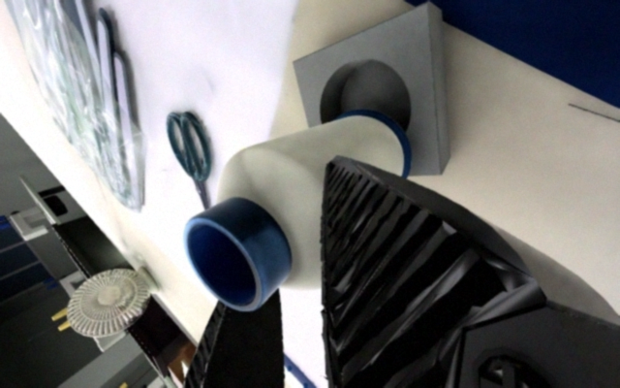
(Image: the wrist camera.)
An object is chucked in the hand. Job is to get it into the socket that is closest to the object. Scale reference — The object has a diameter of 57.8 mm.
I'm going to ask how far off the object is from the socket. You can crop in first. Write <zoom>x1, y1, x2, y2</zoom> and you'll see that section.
<zoom>120, 10, 480, 370</zoom>
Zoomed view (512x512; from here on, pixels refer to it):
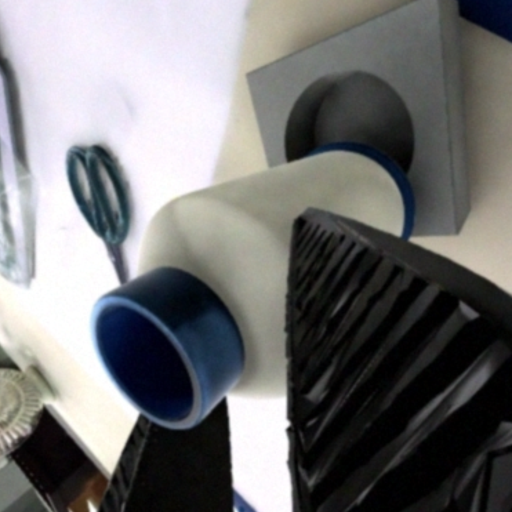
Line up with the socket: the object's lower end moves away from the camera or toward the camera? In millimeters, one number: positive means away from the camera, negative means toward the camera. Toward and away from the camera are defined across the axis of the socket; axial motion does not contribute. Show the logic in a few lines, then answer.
Leading end at [344, 211], socket at [342, 148]
Gap along the axis ≈ 8.8 mm
Pushed straight in, it lands at [352, 205]
Its miss has a component of 18.0 px away from the camera
Scale that way ≈ 2.13 px/mm
Offset = 18.0 / 2.13 = 8.5 mm
Answer: -8.5
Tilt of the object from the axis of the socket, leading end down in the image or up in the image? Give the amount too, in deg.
0 degrees
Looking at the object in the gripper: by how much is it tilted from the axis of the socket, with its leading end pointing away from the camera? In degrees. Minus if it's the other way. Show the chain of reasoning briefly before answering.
If it were straight, the object would be seen about 30° from end-on
It's seen about 23° from end-on
Its back end leans 30 - 23 = 7° toward the camera, so its leading end points away from the camera
Answer: 7
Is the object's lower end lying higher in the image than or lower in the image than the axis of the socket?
lower
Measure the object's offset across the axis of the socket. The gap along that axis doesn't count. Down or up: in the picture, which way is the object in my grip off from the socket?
down
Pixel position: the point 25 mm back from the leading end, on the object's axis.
[323, 228]
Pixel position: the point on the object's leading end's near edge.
[408, 178]
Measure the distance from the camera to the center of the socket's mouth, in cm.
15.8 cm
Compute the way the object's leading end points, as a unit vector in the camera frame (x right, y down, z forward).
[0.49, -0.37, 0.79]
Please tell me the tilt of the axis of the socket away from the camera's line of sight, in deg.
26 degrees
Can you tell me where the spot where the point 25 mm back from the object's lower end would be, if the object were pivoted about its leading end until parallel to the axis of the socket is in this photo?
[317, 231]
